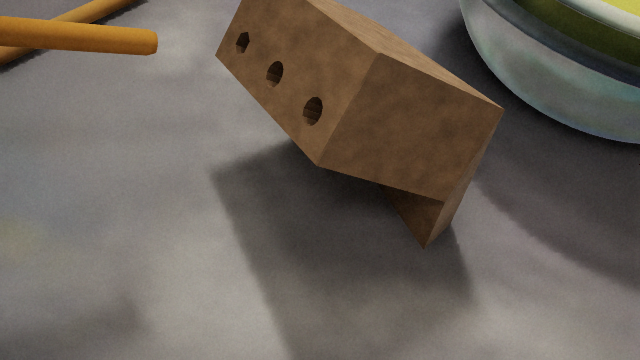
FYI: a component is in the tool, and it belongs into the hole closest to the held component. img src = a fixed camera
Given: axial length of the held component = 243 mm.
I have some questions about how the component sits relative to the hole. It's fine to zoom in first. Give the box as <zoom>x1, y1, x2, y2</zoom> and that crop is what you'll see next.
<zoom>60, 0, 390, 330</zoom>
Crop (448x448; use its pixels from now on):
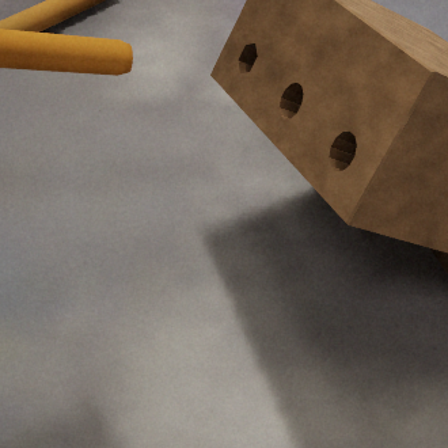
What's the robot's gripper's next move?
Swing the component's tail end 15.4 degrees toward the top of the picture and 8.6 degrees to the near side, pivoting on its leading end. Move the component 3 mm toward the top of the picture and 3 mm to the near side. Then slide it straight in.
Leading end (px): (129, 58)
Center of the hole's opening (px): (291, 100)
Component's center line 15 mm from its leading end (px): (45, 52)
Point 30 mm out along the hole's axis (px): (165, 53)
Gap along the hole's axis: 35 mm
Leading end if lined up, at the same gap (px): (142, 44)
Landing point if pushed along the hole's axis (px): (277, 112)
